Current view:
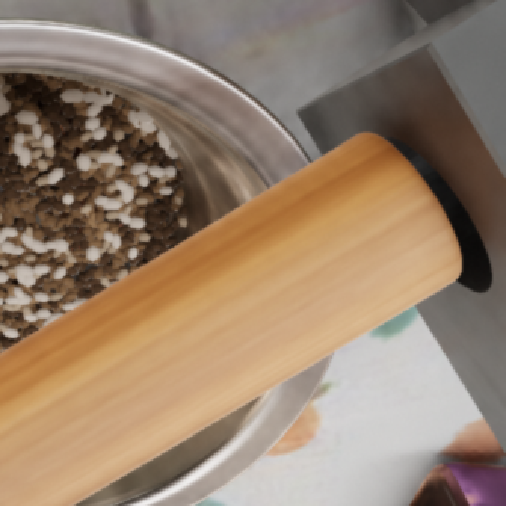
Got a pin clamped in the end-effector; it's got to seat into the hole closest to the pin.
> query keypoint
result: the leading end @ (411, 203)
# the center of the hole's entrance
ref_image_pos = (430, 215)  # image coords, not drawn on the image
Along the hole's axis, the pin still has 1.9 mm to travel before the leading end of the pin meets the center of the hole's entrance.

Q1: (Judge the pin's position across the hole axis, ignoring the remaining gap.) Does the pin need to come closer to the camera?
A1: No.

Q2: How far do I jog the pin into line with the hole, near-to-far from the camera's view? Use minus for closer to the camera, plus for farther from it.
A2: +2 mm

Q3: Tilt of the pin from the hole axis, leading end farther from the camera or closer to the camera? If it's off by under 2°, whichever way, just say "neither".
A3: neither

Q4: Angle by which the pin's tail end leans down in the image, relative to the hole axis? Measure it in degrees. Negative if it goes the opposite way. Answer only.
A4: -1

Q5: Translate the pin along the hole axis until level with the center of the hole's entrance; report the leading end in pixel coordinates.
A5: (422, 197)

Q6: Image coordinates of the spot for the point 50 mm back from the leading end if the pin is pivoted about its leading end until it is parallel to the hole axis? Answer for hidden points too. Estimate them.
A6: (132, 378)

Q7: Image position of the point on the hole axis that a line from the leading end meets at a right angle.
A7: (420, 221)

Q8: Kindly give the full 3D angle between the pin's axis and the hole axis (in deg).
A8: 2°
